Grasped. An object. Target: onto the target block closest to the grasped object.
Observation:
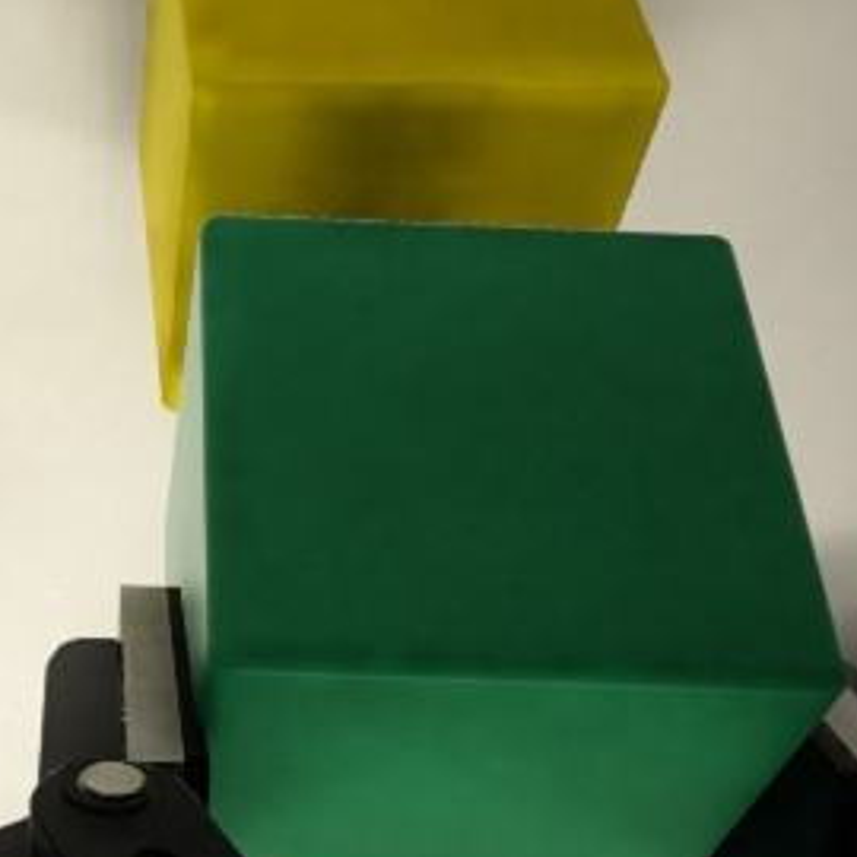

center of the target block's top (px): (394, 268)
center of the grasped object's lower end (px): (416, 391)
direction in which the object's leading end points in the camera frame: [0.02, -0.83, 0.55]
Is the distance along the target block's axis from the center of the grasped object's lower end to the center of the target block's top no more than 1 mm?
no
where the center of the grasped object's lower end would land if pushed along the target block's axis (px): (390, 270)
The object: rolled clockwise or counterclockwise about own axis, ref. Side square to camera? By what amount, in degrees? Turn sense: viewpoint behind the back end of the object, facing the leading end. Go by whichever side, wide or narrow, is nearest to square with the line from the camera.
15° clockwise
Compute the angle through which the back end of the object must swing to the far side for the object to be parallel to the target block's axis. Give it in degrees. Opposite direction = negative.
0
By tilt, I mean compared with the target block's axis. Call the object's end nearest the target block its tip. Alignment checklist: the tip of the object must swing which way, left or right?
left
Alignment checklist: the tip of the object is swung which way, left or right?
right
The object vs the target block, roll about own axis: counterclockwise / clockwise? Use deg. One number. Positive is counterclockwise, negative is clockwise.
0
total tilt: 4°
